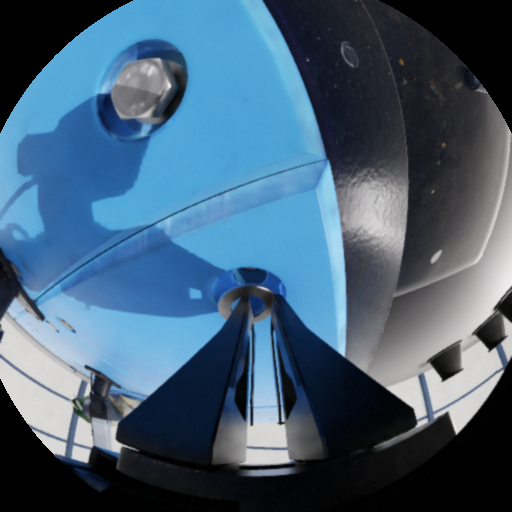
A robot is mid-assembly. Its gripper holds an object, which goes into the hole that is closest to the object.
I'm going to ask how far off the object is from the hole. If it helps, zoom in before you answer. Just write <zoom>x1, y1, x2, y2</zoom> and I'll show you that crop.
<zoom>160, 220, 300, 360</zoom>
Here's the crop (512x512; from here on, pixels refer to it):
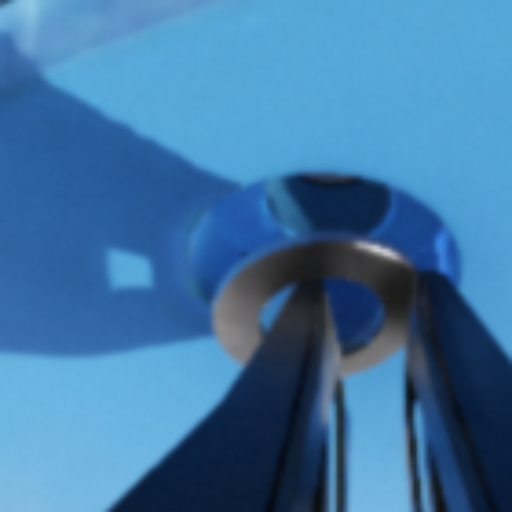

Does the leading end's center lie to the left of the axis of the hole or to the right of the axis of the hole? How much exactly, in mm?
0.4 mm left

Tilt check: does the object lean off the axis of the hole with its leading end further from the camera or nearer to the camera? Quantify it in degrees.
4° further

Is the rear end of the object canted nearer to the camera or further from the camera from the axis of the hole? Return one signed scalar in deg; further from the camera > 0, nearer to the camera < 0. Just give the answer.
-4

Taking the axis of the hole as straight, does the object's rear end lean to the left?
No
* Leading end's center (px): (319, 307)
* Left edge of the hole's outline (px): (189, 264)
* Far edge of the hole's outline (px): (319, 349)
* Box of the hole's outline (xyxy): [189, 174, 460, 349]
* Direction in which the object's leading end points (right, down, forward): [-0.15, -0.57, 0.81]
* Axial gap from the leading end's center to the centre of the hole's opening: 6.5 mm
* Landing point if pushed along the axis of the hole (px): (321, 272)
